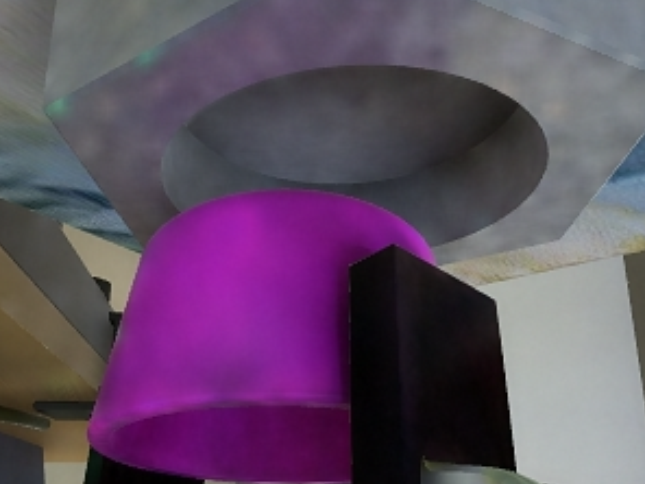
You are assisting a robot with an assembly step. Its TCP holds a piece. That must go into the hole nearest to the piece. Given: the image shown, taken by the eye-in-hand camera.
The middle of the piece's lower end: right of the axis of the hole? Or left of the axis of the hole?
left

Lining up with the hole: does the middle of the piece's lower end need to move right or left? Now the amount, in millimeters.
10.3 mm right

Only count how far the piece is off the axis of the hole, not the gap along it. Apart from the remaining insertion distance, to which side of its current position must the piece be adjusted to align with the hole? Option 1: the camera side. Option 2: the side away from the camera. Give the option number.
1

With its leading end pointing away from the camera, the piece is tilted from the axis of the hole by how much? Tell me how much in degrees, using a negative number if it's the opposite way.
6

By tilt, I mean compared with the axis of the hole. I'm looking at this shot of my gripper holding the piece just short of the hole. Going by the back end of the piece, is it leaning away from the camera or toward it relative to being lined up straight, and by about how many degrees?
Toward the camera, 6°

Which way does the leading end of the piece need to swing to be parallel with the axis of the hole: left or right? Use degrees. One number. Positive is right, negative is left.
0
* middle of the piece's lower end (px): (287, 259)
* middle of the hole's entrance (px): (348, 188)
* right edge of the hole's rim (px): (538, 185)
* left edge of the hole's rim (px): (165, 191)
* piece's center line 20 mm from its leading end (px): (286, 367)
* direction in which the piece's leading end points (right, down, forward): [0.02, -0.92, 0.39]
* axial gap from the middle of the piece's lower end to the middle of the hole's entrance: 7.1 mm
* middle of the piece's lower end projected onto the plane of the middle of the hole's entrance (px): (287, 222)
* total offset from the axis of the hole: 15.9 mm
